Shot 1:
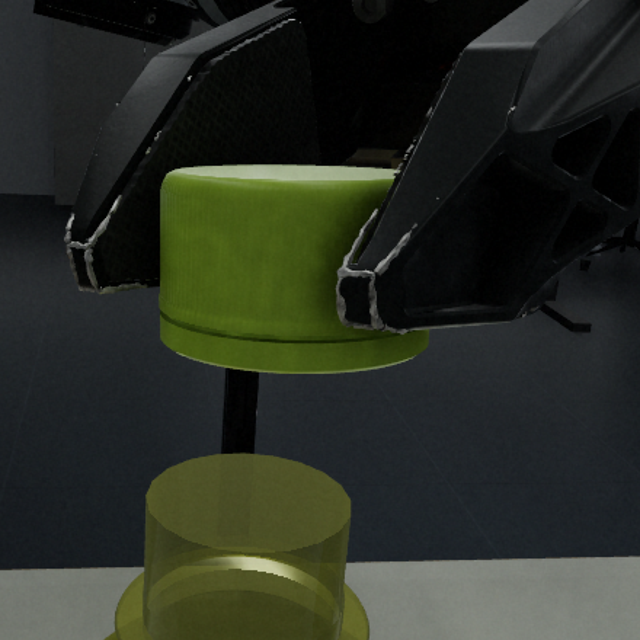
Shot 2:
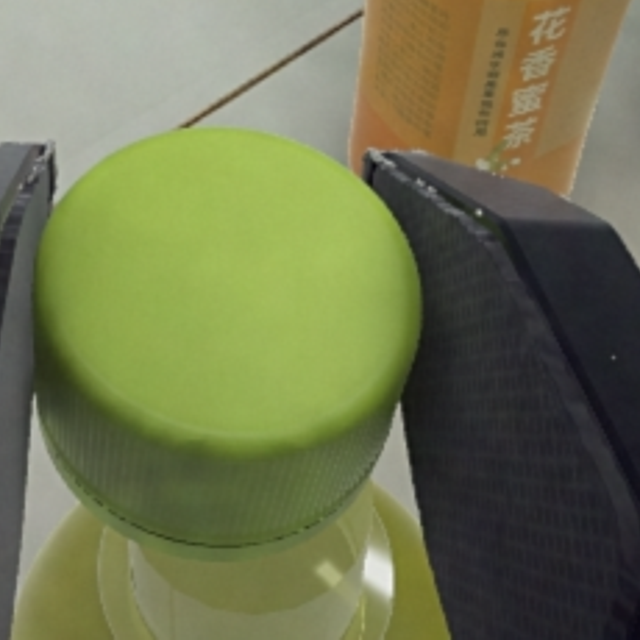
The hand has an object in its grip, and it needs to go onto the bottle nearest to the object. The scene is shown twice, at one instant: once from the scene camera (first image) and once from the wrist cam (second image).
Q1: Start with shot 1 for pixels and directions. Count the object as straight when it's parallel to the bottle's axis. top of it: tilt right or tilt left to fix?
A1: right

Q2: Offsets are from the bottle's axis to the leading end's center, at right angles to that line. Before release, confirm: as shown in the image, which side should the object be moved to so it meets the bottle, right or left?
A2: Left

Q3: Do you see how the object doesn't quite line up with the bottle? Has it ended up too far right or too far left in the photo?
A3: It's ended up too far right.

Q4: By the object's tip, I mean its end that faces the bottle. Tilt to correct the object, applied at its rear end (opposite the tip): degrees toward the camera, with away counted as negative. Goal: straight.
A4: 5°

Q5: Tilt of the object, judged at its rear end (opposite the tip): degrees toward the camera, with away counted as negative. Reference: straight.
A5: -5°

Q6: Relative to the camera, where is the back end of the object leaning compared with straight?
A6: Away from the camera
